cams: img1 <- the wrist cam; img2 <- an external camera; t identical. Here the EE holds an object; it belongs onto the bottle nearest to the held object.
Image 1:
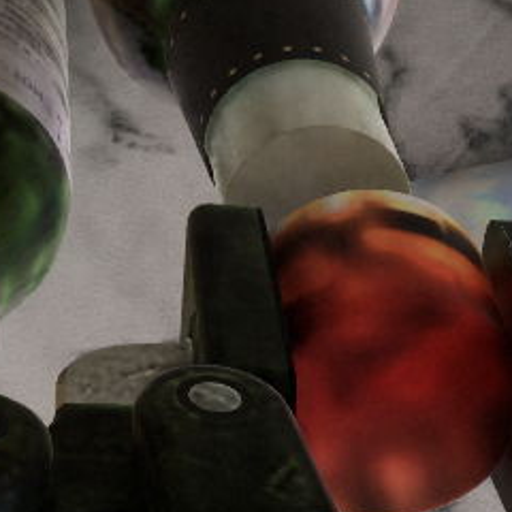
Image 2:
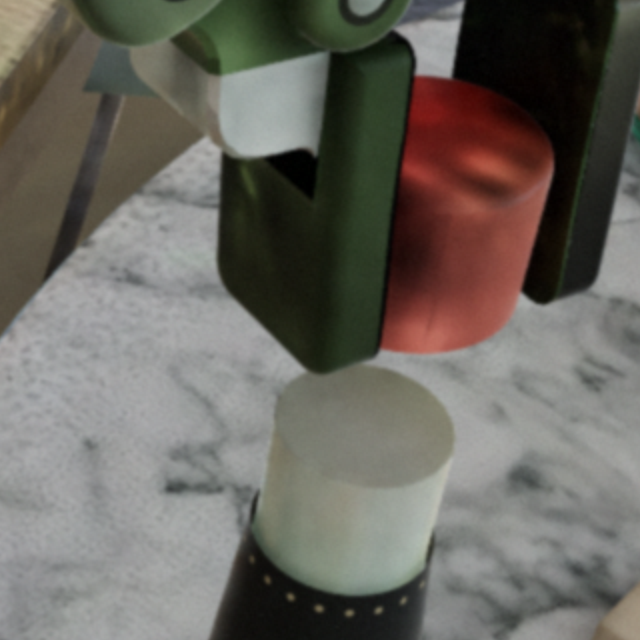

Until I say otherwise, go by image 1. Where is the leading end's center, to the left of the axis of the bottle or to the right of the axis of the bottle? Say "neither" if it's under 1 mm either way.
Right
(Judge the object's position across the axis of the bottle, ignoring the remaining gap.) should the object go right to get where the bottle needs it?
no
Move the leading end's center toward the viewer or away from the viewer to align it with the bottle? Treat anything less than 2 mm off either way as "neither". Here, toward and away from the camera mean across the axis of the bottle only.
neither
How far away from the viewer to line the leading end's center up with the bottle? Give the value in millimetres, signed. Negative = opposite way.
+0.1
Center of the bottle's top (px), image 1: [317, 210]
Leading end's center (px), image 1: [362, 298]
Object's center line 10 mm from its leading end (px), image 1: [376, 351]
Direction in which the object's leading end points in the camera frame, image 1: [0.04, -0.41, 0.91]
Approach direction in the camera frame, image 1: [0.00, -0.43, 0.90]
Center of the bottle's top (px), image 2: [365, 422]
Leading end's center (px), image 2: [403, 279]
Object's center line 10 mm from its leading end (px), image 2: [416, 205]
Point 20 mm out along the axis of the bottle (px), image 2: [396, 287]
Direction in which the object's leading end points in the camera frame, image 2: [-0.08, 0.77, 0.64]
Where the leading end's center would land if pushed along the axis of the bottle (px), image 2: [372, 415]
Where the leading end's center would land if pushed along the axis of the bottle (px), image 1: [331, 205]
